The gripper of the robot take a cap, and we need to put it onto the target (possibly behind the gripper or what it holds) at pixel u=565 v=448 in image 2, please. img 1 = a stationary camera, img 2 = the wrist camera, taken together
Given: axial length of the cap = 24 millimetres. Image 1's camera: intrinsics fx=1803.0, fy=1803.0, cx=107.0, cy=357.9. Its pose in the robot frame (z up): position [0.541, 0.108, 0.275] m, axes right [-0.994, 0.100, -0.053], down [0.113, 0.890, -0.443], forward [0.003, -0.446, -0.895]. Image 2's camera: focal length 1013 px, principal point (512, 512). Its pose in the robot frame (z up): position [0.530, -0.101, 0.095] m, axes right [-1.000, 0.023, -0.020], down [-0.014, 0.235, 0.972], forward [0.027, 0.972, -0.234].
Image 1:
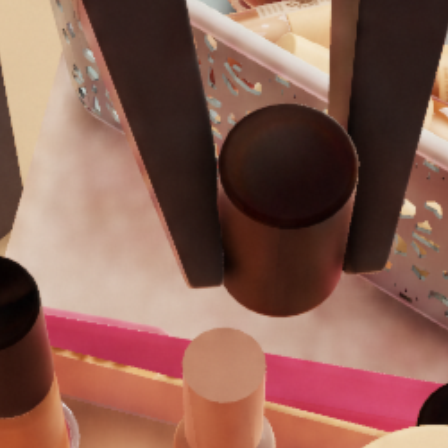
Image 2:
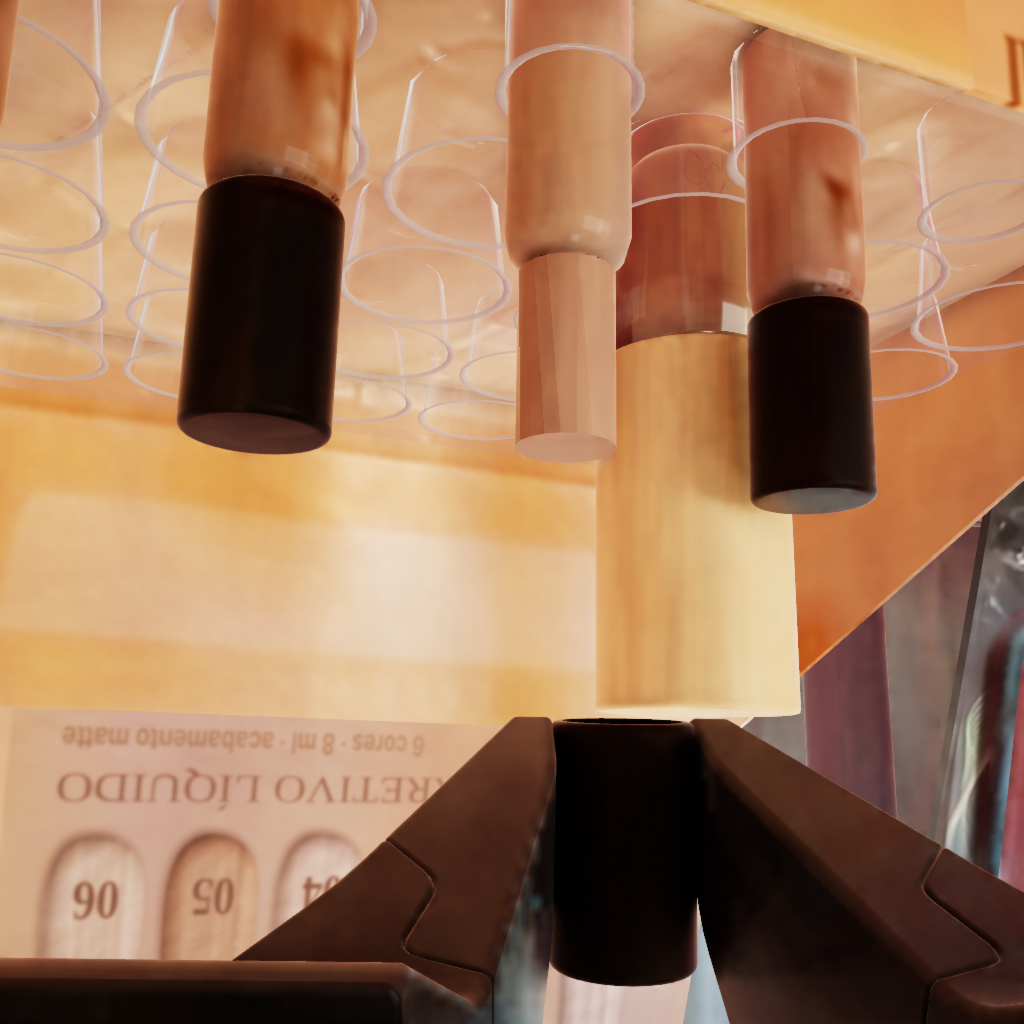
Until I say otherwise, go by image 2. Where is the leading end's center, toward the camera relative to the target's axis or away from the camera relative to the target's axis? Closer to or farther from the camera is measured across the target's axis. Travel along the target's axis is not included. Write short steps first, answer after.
Image 2: leading end at (622, 721), target at (565, 448)
Image 1: leading end at (279, 261), target at (223, 364)
Let g be the gap along the axis, d the offset away from image 2's camera, and s the offset to the right in image 2
s ≈ 6.1 mm
In image 2 it looks 28.0 mm out along the axis: 0.96 g + 0.3 d - 0.01 s = 28.0
In image 1 it looks 12.1 mm out along the axis: 0.44 g - 0.88 d + 0.17 s = 12.1
Solving: g = 28.7 mm, d = 1.8 mm
Final answer: away
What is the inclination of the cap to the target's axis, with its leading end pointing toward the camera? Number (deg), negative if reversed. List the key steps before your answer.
If it were straight, the cap would be seen about 88° from end-on
It's seen about 93° from end-on
Its tail end leans 93 - 88 = 5° away from the camera, so its leading end points toward the camera
Final answer: +5
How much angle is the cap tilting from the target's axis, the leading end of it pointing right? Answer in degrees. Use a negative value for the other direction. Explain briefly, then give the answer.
Leading end at (622, 721)
20 mm back along its center line: (623, 925)
If it were straight, that would be at (623, 928)
The difference has a component of 0.5 px right
At about 10.16 px/mm, that's 0.5 / 10.16 = 0.0 mm
Its tail end leans asin(0.0 / 20) = 0° that way
Final answer: 0
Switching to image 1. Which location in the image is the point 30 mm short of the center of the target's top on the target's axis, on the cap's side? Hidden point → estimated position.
(225, 251)
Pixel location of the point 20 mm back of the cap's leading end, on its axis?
(288, 182)
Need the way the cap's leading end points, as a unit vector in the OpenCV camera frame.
[0.04, 0.37, 0.93]
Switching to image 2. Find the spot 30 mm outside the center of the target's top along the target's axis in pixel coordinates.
(562, 731)
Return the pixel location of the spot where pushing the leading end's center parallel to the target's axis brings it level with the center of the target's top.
(620, 453)
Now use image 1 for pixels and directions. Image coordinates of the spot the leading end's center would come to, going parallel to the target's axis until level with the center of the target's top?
(272, 369)
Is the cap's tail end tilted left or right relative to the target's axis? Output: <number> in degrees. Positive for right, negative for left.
+1
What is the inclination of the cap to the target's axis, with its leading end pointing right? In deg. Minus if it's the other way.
-1
